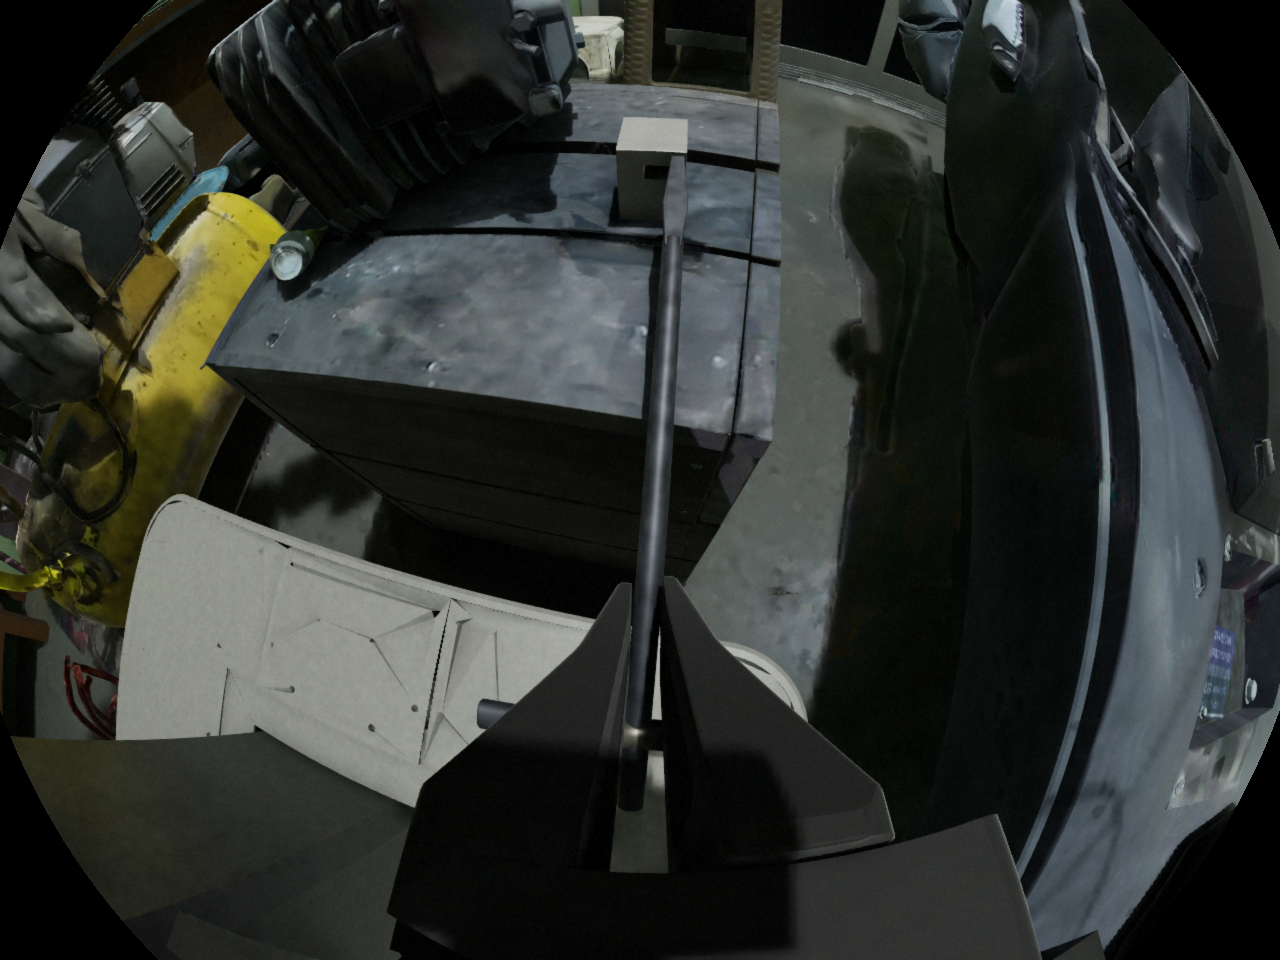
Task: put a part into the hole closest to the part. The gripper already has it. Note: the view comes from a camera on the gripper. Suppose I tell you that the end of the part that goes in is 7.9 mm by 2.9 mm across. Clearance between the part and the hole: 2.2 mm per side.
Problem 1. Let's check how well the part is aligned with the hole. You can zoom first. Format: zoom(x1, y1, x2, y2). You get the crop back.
zoom(630, 110, 740, 220)
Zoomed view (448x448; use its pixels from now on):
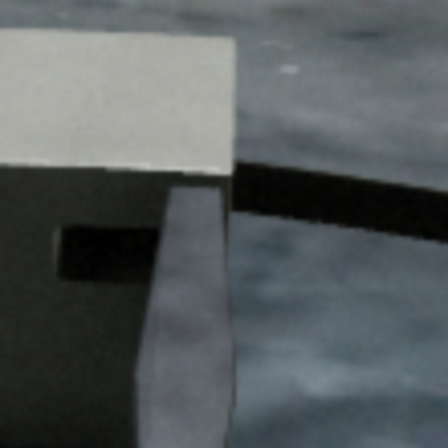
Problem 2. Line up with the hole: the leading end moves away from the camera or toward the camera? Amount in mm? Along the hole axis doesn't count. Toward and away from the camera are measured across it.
11.4 mm away
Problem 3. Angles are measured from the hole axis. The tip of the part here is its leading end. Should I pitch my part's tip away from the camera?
Yes.
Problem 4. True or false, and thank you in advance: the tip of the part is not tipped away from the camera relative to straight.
True
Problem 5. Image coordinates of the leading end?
(195, 189)
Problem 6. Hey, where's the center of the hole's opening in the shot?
(114, 255)
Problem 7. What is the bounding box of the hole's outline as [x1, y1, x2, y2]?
[54, 224, 176, 286]
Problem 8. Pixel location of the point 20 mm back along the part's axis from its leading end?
(188, 316)
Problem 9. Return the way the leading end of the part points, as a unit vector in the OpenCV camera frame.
[0.08, -0.97, 0.23]
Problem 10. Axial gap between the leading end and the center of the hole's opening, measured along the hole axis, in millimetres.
4.2 mm
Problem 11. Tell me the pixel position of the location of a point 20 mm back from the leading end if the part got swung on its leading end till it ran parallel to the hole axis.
(190, 296)
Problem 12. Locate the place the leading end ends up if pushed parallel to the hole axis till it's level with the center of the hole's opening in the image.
(196, 170)
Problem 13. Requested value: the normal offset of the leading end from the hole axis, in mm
13.6
